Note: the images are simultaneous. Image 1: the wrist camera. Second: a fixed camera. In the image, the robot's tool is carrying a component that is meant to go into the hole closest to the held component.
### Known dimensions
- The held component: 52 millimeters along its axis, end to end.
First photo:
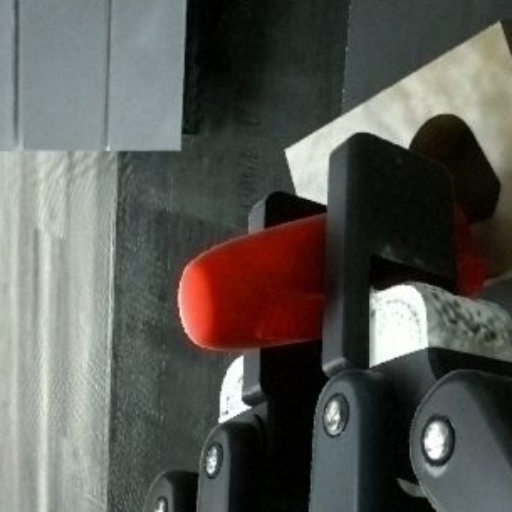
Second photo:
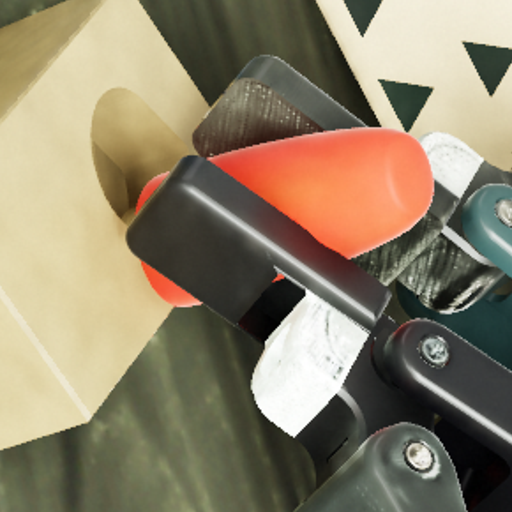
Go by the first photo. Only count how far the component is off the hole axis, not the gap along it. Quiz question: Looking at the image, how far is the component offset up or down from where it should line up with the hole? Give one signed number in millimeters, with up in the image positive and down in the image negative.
-13.9 mm
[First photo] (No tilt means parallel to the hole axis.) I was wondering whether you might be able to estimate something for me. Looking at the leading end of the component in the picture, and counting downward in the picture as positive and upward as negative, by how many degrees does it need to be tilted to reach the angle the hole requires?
+2°
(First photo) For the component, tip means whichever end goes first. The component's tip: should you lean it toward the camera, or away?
away
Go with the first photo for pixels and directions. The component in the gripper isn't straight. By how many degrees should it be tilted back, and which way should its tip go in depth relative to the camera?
5°, tip away from the camera
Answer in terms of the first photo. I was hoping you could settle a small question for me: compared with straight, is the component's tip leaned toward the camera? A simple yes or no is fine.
Yes
